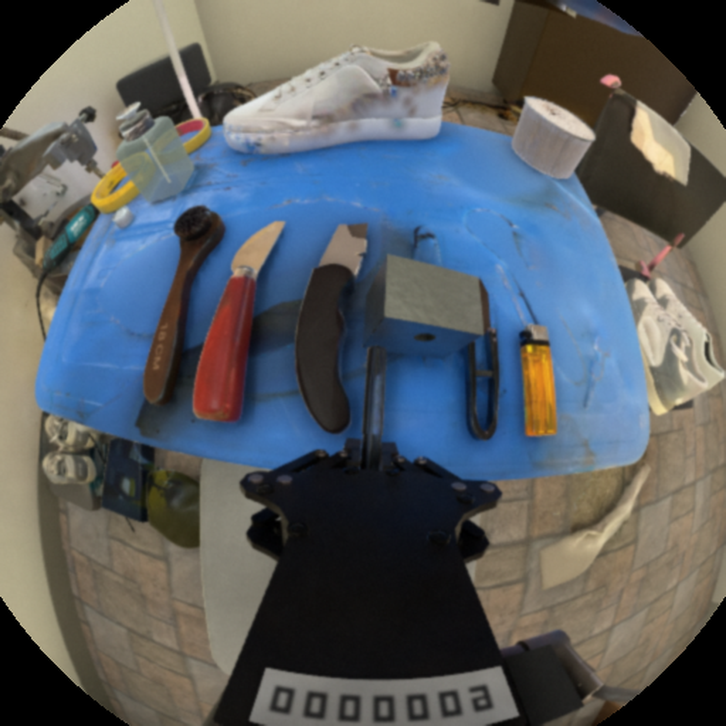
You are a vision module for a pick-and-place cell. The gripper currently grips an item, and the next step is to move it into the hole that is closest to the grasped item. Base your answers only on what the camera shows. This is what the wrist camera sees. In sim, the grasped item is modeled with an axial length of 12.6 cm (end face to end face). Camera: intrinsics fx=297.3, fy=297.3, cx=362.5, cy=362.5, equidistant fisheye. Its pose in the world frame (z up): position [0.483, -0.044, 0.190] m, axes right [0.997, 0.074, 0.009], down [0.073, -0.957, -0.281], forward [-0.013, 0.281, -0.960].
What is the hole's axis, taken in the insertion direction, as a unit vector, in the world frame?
[0.00, 1.00, 0.00]
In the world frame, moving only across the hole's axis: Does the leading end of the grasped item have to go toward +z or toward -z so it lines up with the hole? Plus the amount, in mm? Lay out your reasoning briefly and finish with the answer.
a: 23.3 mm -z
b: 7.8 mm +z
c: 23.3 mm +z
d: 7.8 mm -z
Move to the right ≈ 26.7 mm, along [0.99, 0.00, 0.12]
Move away from the viewer ≈ -4.6 mm, along [0.12, 0.00, -0.99]
z: 26.7 × 0.12 + -4.6 × -0.99 = 7.8 mm
Final answer: b
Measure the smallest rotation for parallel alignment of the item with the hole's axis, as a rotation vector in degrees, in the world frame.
[0, 0, 0]
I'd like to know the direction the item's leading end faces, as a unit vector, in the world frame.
[0.00, 1.00, 0.00]
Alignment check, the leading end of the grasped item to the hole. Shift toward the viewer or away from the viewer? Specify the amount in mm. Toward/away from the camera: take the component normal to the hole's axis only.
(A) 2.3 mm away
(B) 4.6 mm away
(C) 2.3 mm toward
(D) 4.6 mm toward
D
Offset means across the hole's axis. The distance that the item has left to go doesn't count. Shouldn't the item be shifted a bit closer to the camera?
Yes
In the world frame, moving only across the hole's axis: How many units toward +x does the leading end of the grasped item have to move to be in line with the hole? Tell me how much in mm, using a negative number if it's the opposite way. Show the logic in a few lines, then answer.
Move to the right ≈ 26.7 mm, along [0.99, 0.00, 0.12]
Move away from the viewer ≈ -4.6 mm, along [0.12, 0.00, -0.99]
x: 26.7 × 0.99 + -4.6 × 0.12 = 25.9 mm
Final answer: 25.9
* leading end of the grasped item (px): (377, 347)
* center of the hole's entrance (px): (424, 337)
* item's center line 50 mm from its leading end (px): (371, 436)
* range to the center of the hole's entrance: 16.8 cm
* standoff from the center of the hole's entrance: 5.5 mm
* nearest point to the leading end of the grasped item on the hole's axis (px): (424, 346)
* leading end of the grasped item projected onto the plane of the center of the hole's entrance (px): (377, 338)
